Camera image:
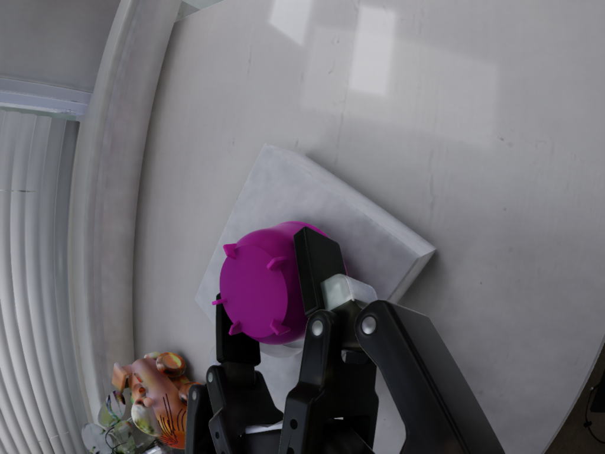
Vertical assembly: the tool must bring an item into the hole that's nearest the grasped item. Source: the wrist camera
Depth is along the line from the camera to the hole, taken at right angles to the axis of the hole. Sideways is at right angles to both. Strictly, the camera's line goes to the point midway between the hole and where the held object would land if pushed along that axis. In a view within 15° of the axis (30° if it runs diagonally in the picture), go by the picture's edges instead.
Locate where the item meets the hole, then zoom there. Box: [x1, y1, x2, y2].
[110, 60, 440, 390]
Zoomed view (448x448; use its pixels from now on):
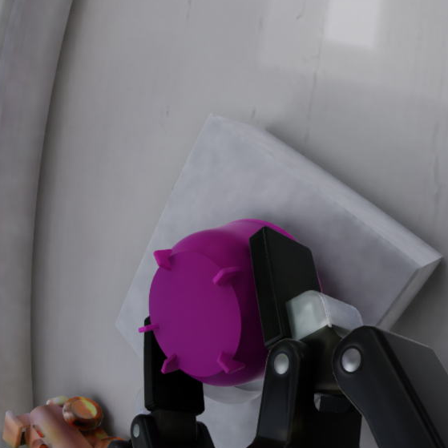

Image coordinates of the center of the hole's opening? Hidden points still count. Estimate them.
(216, 332)

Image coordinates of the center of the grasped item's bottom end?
(250, 300)

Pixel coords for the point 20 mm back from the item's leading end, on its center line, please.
(214, 309)

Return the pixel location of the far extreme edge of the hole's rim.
(168, 345)

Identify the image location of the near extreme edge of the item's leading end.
(319, 277)

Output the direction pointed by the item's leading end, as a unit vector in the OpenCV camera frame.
[0.57, -0.01, 0.82]

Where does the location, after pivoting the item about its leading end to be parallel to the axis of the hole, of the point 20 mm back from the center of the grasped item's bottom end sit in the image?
(214, 310)

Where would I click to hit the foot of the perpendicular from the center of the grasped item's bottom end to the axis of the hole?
(204, 336)

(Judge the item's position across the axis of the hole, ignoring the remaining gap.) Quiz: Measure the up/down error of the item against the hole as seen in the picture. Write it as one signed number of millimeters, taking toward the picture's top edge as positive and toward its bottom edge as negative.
+8 mm

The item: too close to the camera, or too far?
Too close

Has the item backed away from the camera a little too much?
No

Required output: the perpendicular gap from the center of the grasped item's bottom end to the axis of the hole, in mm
29
